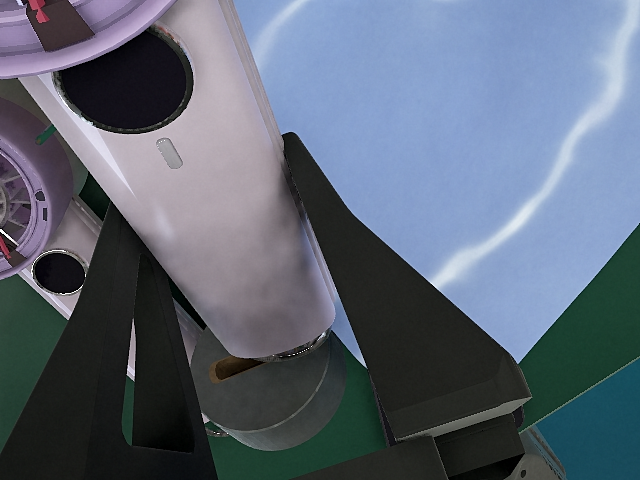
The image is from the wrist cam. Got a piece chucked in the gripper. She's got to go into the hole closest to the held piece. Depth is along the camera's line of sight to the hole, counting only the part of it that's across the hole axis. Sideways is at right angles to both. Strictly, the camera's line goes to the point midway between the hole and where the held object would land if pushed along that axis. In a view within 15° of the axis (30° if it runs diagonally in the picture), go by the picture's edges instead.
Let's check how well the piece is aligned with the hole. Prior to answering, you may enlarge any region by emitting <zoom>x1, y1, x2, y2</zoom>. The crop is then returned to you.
<zoom>150, 120, 510, 480</zoom>
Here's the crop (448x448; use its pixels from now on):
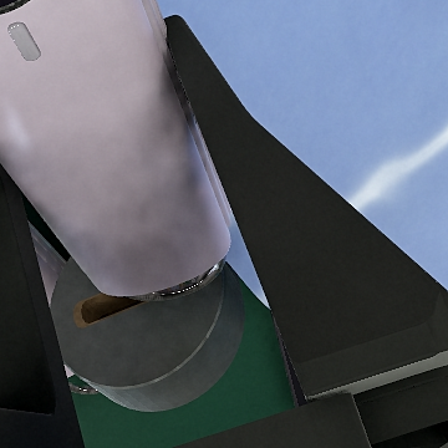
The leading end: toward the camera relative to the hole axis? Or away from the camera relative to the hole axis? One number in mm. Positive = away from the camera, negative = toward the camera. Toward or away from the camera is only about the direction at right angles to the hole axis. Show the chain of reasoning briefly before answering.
Leading end at (183, 292), hole at (133, 293)
Gap along the axis ≈ 9.2 mm
Pushed straight in, it lands at (193, 305)
Its miss has a component of 49.2 px toward the camera
Scale that way ≈ 2.95 px/mm
Offset = 49.2 / 2.95 = 16.7 mm
Answer: -16.7
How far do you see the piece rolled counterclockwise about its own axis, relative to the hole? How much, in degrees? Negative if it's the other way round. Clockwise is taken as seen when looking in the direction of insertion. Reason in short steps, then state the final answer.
Across its leading end, its midline runs from (161, 299) to (205, 285)
Matched to the hole, that would run from (161, 300) to (205, 284)
So it's rolled about 1° clockwise
Answer: -1
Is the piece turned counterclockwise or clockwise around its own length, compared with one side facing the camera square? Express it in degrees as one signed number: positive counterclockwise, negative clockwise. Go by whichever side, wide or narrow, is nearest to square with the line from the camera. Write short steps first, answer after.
Across its leading end, its midline runs from (161, 299) to (205, 285)
Square to the camera, that would run from (163, 304) to (203, 280)
So it's rolled about 14° clockwise
Answer: -14
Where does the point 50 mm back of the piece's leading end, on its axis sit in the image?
(127, 194)
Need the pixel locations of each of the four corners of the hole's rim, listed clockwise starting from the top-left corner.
(79, 303), (183, 261), (189, 283), (83, 325)
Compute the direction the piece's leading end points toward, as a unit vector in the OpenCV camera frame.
[0.21, 0.59, 0.78]
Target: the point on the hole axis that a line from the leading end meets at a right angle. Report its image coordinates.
(121, 280)
